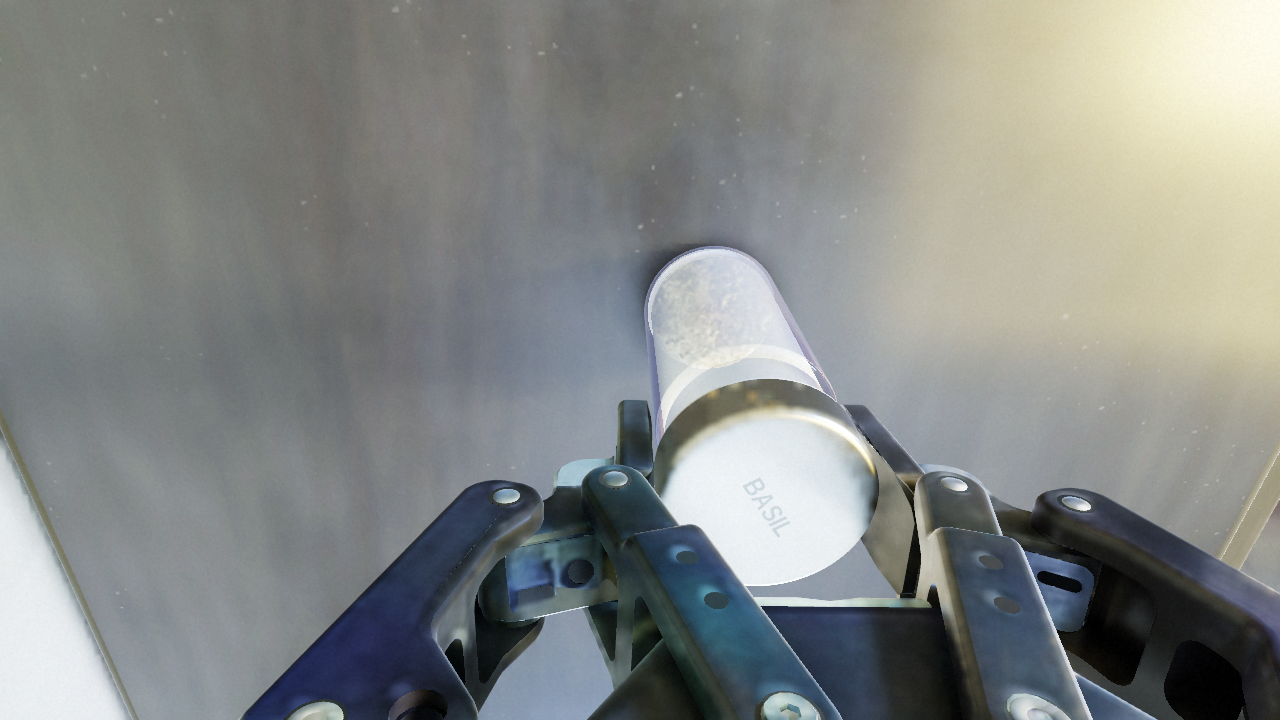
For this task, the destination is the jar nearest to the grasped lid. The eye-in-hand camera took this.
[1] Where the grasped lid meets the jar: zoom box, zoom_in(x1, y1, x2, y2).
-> zoom_in(590, 250, 940, 600)
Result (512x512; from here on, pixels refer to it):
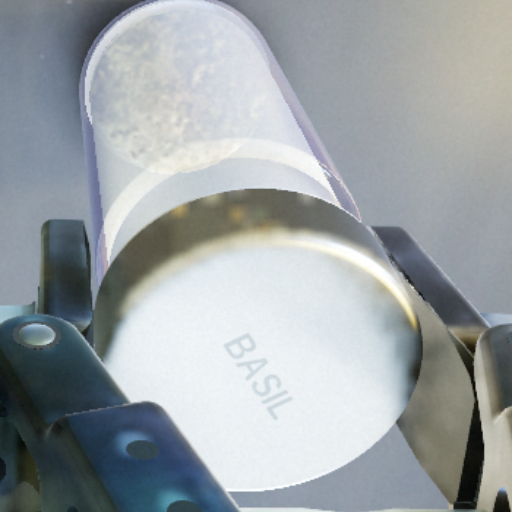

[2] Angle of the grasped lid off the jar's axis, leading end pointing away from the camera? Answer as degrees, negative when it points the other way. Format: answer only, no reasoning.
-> -1.1

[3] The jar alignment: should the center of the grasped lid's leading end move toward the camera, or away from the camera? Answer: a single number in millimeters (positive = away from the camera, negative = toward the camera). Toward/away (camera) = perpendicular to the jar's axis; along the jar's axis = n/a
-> 1.1

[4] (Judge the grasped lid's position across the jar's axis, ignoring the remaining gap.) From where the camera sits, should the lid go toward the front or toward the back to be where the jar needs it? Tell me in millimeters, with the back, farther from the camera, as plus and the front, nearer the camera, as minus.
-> +1.1 mm

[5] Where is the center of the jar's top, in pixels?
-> (231, 266)

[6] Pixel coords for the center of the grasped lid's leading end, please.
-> (243, 315)

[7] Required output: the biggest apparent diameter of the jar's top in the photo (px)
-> 264

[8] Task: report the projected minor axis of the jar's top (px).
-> 217

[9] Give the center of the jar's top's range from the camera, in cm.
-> 16.8 cm

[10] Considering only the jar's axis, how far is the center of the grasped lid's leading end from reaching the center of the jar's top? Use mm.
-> 14.7 mm

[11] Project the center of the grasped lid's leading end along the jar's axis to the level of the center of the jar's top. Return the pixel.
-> (227, 261)

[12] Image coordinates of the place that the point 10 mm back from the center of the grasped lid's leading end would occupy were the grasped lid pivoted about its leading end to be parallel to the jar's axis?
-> (256, 358)

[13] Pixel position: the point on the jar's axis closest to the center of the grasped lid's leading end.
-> (247, 320)
